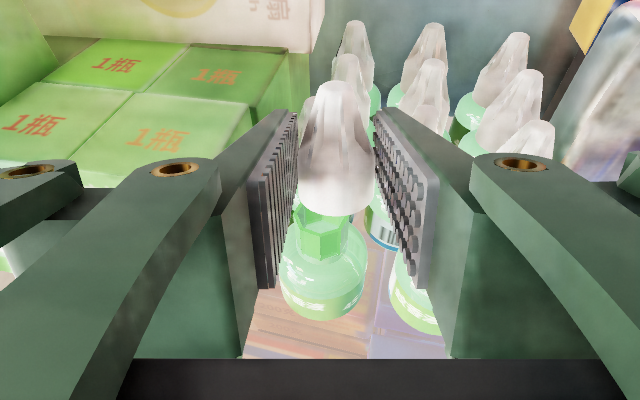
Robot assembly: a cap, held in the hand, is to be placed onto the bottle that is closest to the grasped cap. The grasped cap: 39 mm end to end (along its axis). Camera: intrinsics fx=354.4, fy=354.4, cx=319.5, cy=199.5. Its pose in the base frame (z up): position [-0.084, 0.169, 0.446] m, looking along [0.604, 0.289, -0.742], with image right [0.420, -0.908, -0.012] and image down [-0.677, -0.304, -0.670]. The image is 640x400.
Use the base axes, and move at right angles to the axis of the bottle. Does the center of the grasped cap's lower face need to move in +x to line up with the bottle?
no

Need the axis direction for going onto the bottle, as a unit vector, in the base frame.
[0.00, 0.00, -1.00]

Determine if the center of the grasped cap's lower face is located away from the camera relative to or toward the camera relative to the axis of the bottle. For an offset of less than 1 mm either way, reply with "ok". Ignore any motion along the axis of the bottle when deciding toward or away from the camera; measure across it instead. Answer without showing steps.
ok

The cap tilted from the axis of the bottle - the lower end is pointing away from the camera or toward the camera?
toward

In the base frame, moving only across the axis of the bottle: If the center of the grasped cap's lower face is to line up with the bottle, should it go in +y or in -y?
+y

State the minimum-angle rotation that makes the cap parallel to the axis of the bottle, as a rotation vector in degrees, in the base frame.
[5, -7, 0]

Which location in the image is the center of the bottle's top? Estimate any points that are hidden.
(321, 214)

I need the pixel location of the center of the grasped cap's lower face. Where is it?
(336, 191)

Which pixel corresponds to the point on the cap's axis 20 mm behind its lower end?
(335, 143)

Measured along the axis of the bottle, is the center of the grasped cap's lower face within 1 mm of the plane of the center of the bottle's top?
no

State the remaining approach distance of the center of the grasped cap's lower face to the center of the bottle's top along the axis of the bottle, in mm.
11.9 mm

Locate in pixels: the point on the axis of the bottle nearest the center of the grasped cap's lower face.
(321, 192)

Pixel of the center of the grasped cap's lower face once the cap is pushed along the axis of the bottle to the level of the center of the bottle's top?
(335, 212)

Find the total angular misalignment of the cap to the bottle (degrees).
9°
